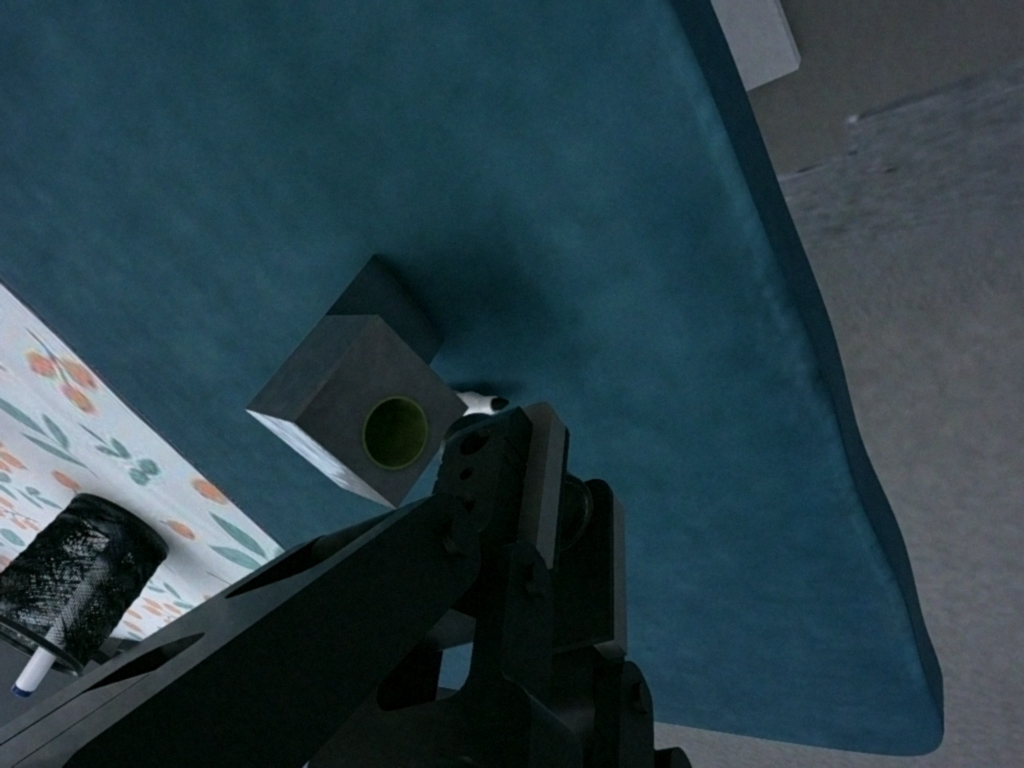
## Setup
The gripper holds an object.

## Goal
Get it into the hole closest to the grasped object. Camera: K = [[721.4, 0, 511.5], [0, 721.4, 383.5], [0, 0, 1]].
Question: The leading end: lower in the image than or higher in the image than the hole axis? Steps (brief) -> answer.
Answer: Leading end at (473, 447), hole at (396, 432)
Gap along the axis ≈ 39.4 mm
Pushed straight in, it lands at (391, 428)
Its miss has a component of 3.4 px up in the image
Scale that way ≈ 3.61 px/mm
Offset = 3.4 / 3.61 = 0.9 mm
Final answer: Higher
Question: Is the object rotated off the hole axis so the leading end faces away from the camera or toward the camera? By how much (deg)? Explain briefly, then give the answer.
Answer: Leading end at (473, 447)
10 mm back along its center line: (491, 462)
If it were straight, that would be at (499, 453)
The difference has a component of 4.5 px toward the camera
At about 3.52 px/mm, that's 4.5 / 3.52 = 1.3 mm
Its tail end leans asin(1.3 / 10) = 7° that way, so its leading end points away from the camera
Final answer: Away, 7°
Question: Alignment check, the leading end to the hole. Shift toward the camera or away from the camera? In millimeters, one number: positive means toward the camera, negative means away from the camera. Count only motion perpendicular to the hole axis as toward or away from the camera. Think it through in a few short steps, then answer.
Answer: Leading end at (473, 447), hole at (396, 432)
Gap along the axis ≈ 39.4 mm
Pushed straight in, it lands at (391, 428)
Its miss has a component of 5.6 px toward the camera
Scale that way ≈ 3.14 px/mm
Offset = 5.6 / 3.14 = 1.8 mm
Final answer: -1.8
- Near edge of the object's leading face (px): (441, 438)
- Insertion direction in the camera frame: [-0.62, -0.07, 0.78]
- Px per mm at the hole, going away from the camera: 3.1
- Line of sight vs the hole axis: 30°
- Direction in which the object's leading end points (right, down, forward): [-0.45, -0.25, 0.86]
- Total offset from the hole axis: 2.0 mm
